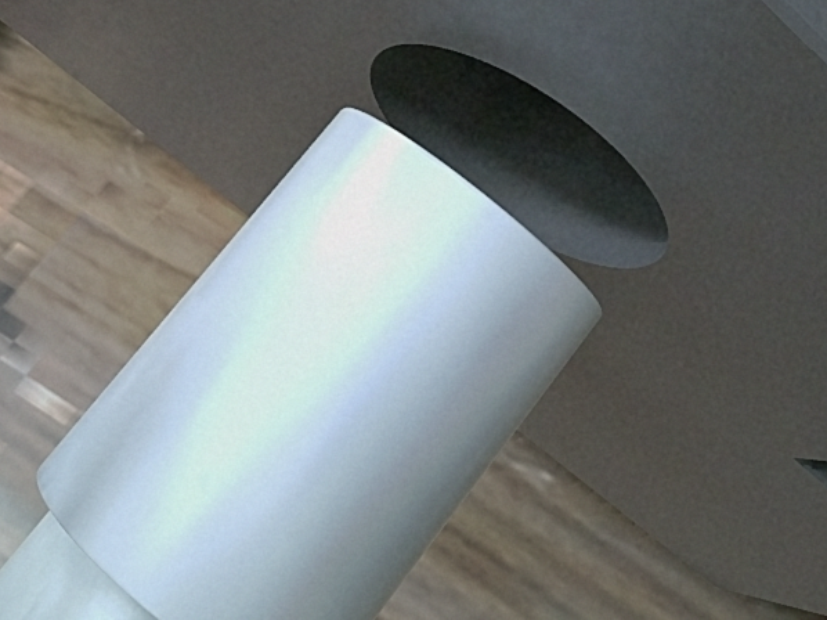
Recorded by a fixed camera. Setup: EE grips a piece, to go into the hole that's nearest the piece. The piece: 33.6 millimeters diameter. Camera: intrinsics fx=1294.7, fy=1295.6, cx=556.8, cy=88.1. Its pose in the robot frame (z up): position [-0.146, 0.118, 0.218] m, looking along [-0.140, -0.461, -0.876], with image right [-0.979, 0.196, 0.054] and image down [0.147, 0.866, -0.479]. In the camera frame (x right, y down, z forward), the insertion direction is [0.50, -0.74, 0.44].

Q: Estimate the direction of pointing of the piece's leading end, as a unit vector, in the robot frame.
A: [-0.74, -0.65, 0.19]
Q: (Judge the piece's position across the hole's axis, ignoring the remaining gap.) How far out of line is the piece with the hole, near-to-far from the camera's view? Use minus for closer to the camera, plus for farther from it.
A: +2.1 mm
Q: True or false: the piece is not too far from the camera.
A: False
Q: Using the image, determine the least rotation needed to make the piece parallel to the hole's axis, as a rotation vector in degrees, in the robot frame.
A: [8, -7, 7]
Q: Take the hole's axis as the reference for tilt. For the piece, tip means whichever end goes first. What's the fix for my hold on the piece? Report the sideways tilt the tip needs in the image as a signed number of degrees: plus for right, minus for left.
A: -4°
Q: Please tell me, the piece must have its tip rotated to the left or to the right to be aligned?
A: To the left.
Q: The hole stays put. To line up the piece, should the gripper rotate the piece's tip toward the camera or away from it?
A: Rotate the tip 12° away from the camera.
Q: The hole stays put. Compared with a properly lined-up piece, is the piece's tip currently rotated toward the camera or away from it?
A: The tip is rotated 12° toward the camera.
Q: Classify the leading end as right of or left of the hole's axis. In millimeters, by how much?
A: Left, 0.8 mm
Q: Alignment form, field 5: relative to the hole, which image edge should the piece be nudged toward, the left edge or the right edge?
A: Right edge
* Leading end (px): (472, 212)
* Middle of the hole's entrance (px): (514, 162)
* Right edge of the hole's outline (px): (658, 259)
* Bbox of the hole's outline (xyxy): [370, 44, 667, 267]
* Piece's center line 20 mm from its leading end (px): (345, 371)
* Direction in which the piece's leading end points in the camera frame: [0.61, -0.76, 0.23]
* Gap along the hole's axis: 6.3 mm
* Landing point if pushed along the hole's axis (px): (504, 164)
